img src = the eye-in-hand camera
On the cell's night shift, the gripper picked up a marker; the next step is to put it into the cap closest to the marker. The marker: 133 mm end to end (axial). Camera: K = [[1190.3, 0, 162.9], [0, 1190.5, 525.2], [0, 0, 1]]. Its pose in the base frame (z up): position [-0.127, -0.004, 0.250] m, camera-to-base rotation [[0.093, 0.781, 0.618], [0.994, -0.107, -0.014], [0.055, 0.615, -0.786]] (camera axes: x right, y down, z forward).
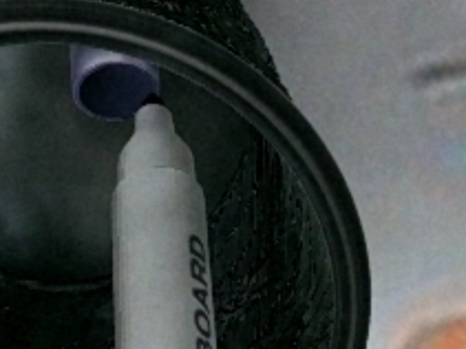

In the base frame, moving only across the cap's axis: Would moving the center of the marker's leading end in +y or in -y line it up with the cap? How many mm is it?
-y, 6 mm
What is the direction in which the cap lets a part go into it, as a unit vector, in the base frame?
[-0.53, 0.03, -0.85]
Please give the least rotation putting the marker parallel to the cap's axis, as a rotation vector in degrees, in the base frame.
[-1, 11, 1]
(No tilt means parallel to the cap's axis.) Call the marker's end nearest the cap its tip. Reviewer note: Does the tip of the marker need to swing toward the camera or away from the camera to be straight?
The tip needs to swing 11° toward the camera.
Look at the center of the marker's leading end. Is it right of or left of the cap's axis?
right
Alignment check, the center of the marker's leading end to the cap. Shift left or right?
left
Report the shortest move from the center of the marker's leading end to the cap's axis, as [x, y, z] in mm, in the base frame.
[2.3, -6.4, -1.6]
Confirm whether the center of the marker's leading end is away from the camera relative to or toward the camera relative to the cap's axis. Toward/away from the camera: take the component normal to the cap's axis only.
toward
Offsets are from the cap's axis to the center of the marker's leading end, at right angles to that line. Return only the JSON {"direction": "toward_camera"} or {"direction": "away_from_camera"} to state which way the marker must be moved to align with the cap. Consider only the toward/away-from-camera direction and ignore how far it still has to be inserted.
{"direction": "away_from_camera"}
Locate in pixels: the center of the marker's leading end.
[152, 95]
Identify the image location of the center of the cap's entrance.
[116, 92]
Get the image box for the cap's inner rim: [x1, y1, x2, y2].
[78, 66, 153, 117]
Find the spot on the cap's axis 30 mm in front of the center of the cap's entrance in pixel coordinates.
[125, 234]
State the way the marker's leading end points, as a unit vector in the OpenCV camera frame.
[-0.04, -0.86, 0.51]
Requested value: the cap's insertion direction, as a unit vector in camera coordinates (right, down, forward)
[-0.07, -0.94, 0.34]
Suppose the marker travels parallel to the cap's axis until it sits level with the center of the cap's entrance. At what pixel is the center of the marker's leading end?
[150, 78]
